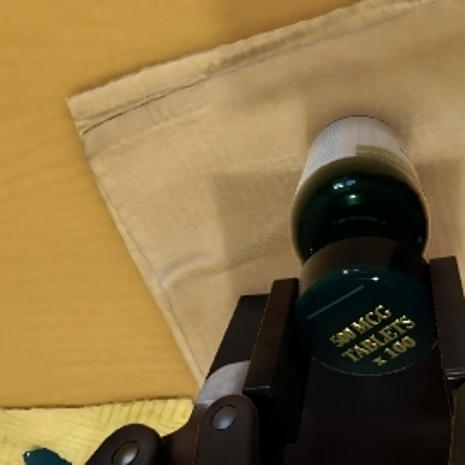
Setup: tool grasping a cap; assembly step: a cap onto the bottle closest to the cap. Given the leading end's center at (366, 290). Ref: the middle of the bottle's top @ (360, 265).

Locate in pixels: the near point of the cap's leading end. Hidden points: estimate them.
(365, 235)

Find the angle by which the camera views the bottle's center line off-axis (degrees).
30°

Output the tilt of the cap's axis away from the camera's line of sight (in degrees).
44°

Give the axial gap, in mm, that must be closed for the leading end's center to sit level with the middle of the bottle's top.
8.0 mm

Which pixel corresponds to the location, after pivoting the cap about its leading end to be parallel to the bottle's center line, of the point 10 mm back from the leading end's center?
(367, 311)

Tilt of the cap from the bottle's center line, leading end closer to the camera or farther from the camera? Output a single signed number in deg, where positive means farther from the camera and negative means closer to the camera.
-11

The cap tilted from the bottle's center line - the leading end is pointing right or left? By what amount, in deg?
right, 1°
